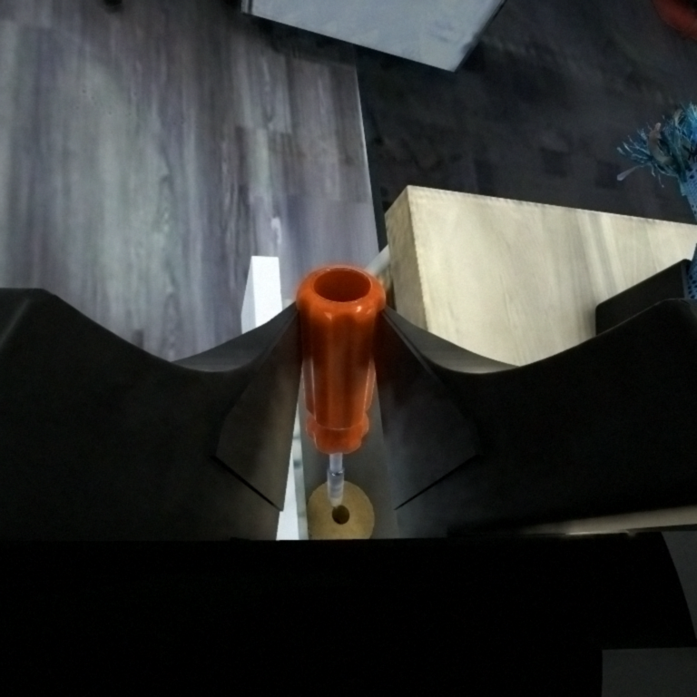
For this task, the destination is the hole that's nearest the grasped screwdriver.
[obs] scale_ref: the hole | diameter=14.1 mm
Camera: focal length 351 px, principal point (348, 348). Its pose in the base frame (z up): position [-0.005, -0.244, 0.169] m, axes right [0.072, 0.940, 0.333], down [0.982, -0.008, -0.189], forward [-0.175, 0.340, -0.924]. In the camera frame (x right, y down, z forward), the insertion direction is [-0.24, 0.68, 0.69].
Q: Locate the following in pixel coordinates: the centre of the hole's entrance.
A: (340, 514)
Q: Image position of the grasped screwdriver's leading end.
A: (334, 506)
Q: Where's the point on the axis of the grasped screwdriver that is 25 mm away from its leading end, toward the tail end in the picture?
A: (335, 492)
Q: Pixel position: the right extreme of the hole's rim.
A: (349, 515)
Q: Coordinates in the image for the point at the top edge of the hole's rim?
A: (340, 505)
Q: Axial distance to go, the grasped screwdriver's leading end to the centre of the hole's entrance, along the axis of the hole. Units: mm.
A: 26.6 mm
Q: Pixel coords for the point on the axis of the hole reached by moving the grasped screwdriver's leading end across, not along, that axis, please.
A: (349, 501)
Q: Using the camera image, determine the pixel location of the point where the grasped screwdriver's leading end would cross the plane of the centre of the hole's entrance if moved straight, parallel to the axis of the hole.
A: (327, 519)
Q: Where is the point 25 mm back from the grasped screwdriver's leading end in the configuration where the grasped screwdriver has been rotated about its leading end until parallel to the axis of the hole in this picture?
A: (343, 492)
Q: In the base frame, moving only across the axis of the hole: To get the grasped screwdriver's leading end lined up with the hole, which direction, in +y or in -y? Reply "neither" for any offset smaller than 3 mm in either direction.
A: +y
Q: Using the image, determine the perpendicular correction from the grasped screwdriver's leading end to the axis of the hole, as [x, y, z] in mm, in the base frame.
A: [-1.5, 11.2, -0.9]
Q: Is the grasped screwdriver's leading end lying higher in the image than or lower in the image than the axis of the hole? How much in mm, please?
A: 4.4 mm lower
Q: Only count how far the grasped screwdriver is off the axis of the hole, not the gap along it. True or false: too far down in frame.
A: True
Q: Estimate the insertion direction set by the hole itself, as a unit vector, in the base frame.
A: [0.53, 0.00, -0.85]
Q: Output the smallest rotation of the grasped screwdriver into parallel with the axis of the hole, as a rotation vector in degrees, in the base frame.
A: [-10, 3, -6]
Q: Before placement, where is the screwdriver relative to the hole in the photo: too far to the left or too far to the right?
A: It's too far to the left.
